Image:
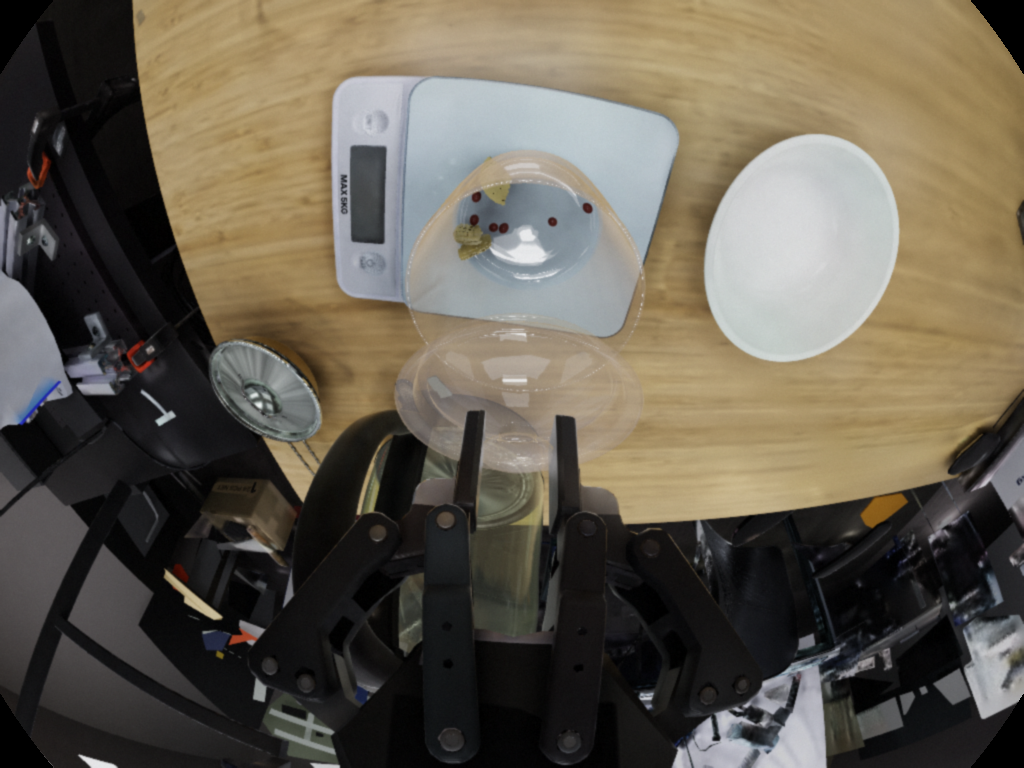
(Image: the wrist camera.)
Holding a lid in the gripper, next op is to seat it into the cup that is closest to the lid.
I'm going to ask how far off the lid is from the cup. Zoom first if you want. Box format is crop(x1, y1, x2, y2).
crop(300, 120, 760, 580)
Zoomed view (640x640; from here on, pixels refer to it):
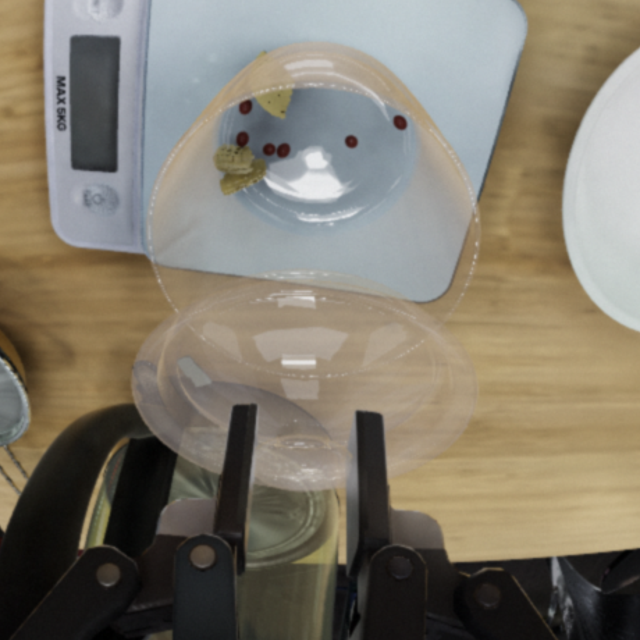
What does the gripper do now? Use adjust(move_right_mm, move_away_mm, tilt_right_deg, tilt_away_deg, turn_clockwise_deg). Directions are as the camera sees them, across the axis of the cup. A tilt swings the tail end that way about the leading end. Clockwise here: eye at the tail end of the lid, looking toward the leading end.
adjust(0.6, -33.9, 0, -13, 0)
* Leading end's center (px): [305, 373]
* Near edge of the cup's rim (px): [319, 86]
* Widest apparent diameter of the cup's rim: 324 px
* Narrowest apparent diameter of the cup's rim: 285 px
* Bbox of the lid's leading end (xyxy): [164, 267, 447, 444]
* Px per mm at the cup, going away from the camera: 3.4
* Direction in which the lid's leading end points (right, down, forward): [0.04, -0.79, 0.61]
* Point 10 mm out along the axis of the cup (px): [312, 268]
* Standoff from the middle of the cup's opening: 9.5 mm
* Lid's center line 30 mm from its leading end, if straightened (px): [301, 452]
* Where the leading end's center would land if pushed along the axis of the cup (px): [306, 352]
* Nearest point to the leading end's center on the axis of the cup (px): [312, 267]
